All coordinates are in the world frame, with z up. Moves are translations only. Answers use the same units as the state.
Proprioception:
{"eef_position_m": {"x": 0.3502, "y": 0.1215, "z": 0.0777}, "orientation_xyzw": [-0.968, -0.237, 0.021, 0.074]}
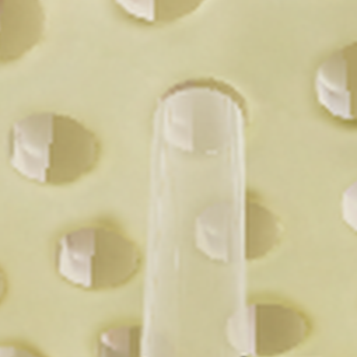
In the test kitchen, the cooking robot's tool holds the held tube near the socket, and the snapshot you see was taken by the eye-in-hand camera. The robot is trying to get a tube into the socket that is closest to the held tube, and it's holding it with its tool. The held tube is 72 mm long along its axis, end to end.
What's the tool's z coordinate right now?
0.0777
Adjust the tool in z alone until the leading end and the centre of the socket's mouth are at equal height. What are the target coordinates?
{"x": 0.3502, "y": 0.1215, "z": 0.0743}
